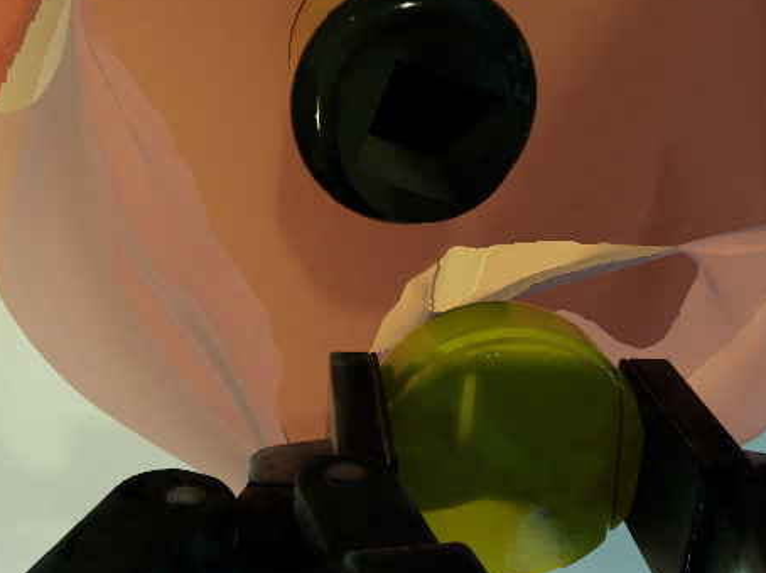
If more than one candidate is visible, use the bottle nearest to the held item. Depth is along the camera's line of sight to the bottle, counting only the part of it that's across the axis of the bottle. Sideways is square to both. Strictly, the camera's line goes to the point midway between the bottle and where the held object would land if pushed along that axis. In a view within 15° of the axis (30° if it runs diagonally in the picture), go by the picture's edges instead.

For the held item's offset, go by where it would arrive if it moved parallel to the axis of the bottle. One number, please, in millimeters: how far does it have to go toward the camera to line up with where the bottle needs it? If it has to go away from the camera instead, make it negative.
+34.3 mm

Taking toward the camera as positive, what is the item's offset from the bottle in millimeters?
-34.3 mm

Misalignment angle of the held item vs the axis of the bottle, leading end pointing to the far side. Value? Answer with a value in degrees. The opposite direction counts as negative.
1
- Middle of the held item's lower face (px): (488, 419)
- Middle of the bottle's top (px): (429, 135)
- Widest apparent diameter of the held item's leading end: 259 px
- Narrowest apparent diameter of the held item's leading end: 223 px
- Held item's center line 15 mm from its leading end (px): (506, 465)
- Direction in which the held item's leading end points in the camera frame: [0.03, -0.42, 0.91]
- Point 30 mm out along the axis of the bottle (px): (452, 177)

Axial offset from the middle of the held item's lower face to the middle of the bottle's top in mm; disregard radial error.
Hard to tell when looking along the axis: probably 26 to 47 mm. A look from the side would help.
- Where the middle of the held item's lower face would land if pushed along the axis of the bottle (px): (449, 317)
